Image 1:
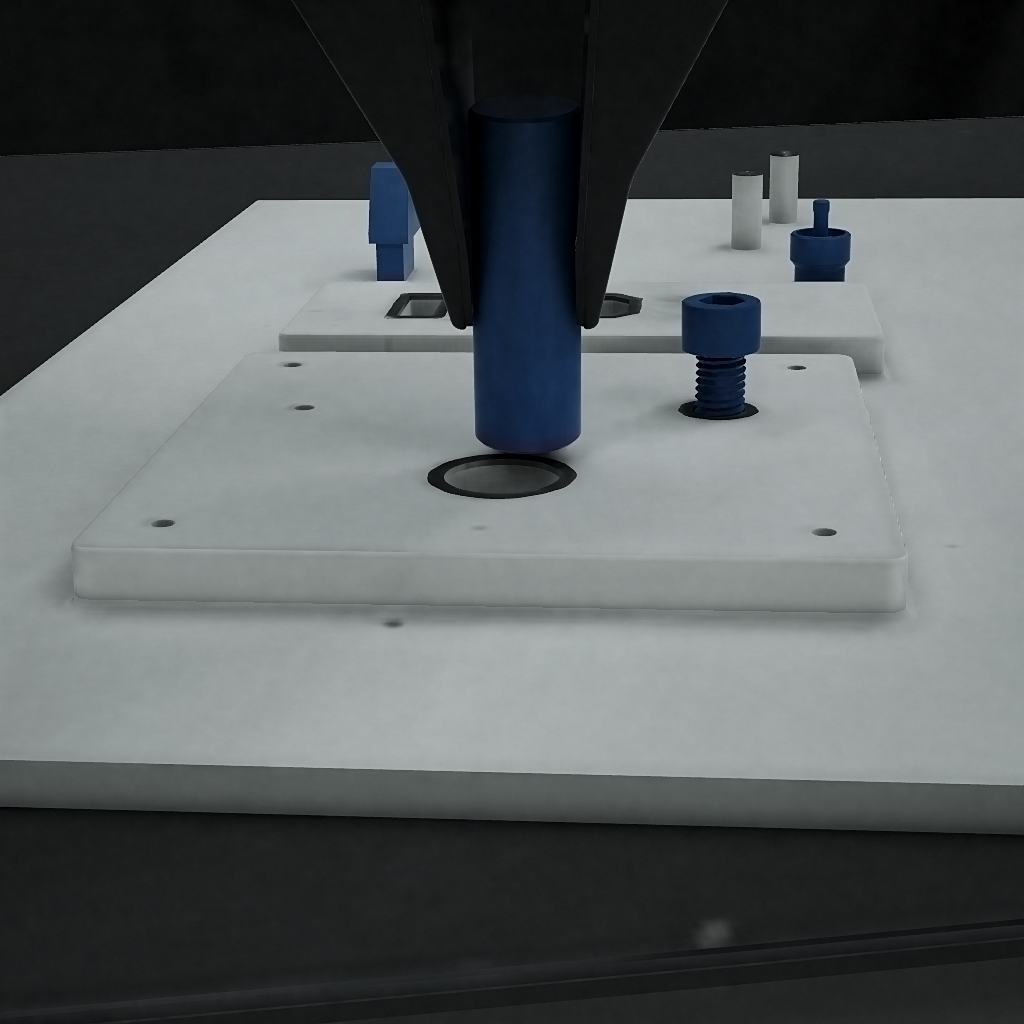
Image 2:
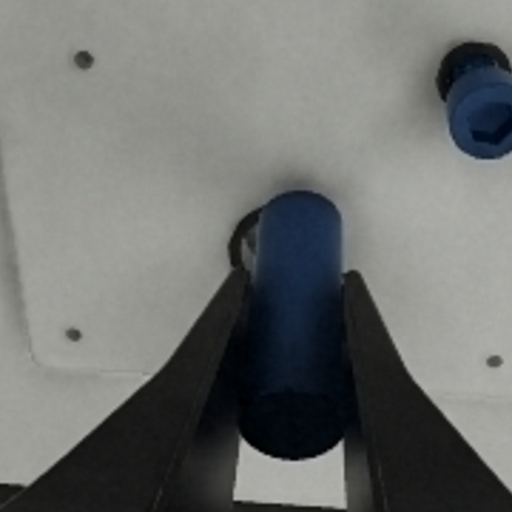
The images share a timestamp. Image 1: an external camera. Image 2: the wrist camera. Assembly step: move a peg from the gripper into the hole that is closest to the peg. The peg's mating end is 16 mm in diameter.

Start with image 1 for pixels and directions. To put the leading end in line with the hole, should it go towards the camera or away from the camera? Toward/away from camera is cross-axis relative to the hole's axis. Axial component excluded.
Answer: Towards
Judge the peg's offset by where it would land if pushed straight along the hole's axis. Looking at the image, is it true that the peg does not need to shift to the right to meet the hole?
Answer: Yes
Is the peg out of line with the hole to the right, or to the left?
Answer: right
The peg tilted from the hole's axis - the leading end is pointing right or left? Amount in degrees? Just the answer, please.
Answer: 0°
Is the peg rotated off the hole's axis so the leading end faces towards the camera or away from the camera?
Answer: Away
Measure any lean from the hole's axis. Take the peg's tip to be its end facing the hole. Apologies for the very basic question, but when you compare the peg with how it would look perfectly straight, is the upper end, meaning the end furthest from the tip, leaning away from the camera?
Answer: No
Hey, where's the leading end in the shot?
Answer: [528, 434]
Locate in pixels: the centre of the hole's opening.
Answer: [502, 475]
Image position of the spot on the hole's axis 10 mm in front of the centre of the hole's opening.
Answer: [500, 410]
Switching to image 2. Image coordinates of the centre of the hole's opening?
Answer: [283, 254]
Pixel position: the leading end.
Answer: [300, 224]
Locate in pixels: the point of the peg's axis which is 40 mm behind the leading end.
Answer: [290, 376]
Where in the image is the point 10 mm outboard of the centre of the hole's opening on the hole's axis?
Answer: [280, 281]
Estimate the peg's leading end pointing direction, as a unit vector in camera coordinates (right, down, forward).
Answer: [0.07, -0.63, 0.77]
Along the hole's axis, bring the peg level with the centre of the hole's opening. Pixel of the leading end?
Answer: [301, 215]
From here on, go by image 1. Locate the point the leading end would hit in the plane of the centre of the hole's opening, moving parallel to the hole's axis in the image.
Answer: [528, 458]
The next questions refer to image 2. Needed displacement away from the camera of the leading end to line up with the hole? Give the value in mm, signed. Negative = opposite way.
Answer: +9.1
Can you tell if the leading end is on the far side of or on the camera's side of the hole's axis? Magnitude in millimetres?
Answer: Camera's side, 9.1 mm
